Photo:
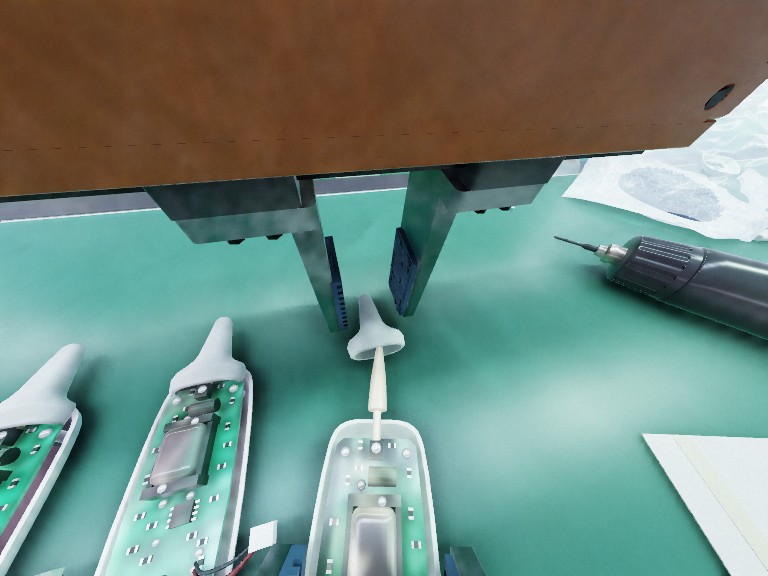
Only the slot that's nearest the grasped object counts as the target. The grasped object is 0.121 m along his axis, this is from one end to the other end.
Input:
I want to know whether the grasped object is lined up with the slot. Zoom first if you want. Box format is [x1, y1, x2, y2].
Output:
[330, 290, 440, 400]
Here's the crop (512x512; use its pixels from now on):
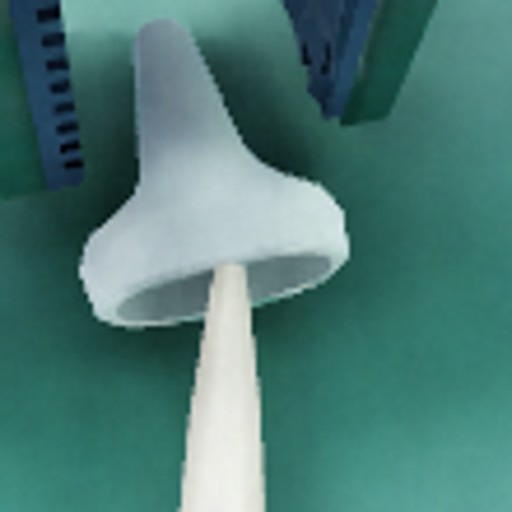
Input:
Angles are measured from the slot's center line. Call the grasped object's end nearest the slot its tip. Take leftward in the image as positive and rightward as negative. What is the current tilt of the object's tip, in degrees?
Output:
-16°
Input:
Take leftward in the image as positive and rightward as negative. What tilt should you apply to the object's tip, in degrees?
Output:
16°
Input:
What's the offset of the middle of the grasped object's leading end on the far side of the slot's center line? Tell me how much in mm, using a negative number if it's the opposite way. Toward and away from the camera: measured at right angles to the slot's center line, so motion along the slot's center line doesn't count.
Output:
-6.8
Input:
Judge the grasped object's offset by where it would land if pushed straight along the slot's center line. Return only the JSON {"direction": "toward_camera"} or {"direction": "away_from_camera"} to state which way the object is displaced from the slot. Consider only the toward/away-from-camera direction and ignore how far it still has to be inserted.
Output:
{"direction": "toward_camera"}
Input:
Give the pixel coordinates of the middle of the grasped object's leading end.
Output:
(229, 269)
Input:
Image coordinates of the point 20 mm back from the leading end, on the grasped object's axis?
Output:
(222, 498)
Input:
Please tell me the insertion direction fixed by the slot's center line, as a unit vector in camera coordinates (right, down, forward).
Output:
[-0.25, -0.72, 0.65]
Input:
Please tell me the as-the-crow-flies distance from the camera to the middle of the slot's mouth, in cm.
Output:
10.9 cm
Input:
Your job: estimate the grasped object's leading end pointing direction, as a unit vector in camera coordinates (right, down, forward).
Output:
[0.02, -0.75, 0.66]
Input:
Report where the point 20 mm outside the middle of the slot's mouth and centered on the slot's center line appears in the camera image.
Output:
(280, 493)
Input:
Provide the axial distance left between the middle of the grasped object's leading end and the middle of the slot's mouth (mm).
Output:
1.8 mm
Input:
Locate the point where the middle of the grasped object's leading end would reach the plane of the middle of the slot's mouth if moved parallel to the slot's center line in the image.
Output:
(225, 252)
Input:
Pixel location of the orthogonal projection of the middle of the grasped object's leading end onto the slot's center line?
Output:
(230, 303)
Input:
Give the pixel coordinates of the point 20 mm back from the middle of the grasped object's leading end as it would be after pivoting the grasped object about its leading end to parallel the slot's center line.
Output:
(288, 488)
